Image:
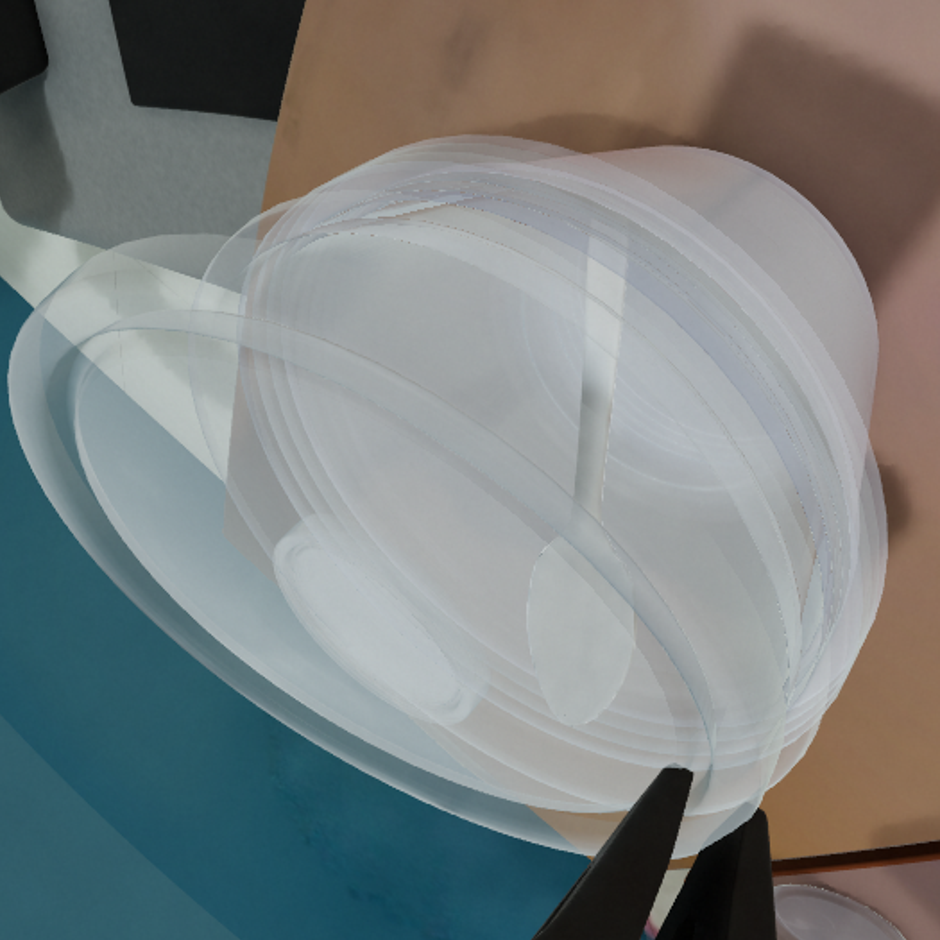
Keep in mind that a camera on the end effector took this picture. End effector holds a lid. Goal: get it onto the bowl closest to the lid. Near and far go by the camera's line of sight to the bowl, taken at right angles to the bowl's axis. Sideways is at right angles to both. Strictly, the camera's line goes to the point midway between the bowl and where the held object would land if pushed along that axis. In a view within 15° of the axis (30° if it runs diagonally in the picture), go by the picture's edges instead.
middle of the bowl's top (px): [446, 571]
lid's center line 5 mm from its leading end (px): [344, 633]
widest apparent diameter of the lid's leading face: 857 px
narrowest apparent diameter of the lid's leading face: 398 px
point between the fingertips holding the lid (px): [701, 803]
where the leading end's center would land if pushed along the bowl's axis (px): [425, 542]
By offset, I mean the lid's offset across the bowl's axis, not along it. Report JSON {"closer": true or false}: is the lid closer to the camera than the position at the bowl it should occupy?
{"closer": true}
